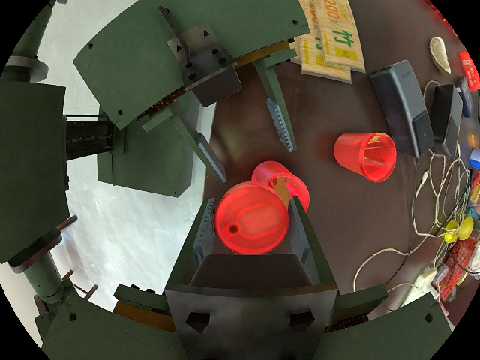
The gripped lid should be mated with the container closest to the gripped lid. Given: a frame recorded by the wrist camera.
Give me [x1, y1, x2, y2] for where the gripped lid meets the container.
[150, 120, 340, 310]
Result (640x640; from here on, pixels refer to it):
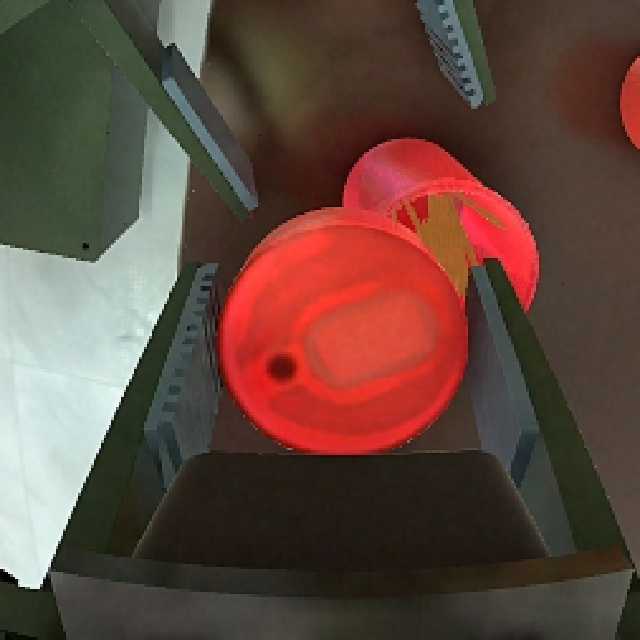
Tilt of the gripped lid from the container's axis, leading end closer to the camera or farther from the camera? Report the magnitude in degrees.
9° farther
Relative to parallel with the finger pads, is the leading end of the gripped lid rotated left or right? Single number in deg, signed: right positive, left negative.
0
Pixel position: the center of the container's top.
[446, 279]
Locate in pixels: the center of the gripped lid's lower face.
[342, 317]
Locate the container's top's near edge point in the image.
[423, 187]
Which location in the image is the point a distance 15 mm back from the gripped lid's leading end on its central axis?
[342, 338]
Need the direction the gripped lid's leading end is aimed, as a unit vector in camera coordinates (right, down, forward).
[0.06, -0.11, 0.99]
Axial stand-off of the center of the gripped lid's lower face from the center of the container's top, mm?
9 mm
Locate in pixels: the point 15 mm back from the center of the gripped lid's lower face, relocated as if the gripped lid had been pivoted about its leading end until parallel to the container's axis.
[344, 348]
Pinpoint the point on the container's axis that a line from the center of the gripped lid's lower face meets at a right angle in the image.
[453, 293]
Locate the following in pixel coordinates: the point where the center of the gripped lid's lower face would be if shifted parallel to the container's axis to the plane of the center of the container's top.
[341, 302]
